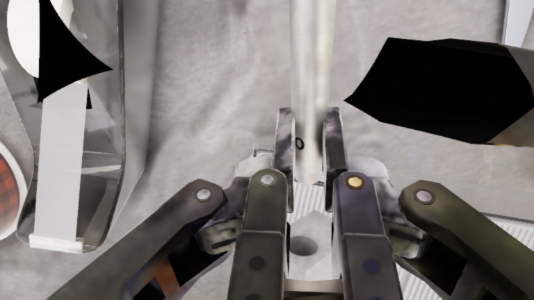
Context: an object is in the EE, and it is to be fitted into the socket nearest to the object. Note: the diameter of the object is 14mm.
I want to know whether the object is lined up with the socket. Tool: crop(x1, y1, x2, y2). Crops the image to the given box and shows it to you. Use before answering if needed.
crop(130, 60, 370, 300)
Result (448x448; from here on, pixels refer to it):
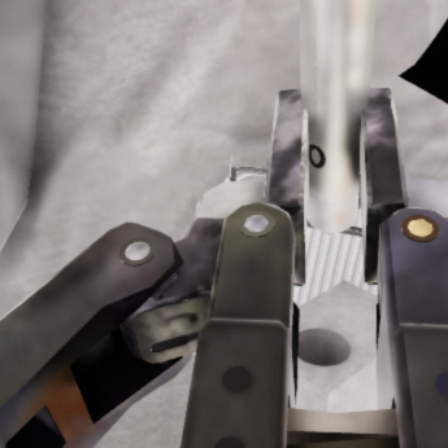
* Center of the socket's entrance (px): (320, 346)
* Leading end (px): (331, 233)
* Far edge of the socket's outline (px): (322, 329)
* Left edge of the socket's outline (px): (290, 342)
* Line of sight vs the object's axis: 37°
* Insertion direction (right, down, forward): [-0.06, 0.93, 0.36]
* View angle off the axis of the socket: 54°
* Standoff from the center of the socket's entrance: 35 mm
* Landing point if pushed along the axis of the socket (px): (318, 347)
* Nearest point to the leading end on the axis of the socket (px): (333, 232)
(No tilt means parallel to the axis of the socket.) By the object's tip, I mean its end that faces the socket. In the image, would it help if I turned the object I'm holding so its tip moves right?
No
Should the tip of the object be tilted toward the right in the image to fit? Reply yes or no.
no
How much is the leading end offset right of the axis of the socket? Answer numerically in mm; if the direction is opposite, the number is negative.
-1
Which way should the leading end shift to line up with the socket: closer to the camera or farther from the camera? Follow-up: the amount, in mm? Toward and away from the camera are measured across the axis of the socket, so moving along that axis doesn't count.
1 mm farther
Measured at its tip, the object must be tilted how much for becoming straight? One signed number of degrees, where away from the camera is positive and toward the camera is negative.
-27°
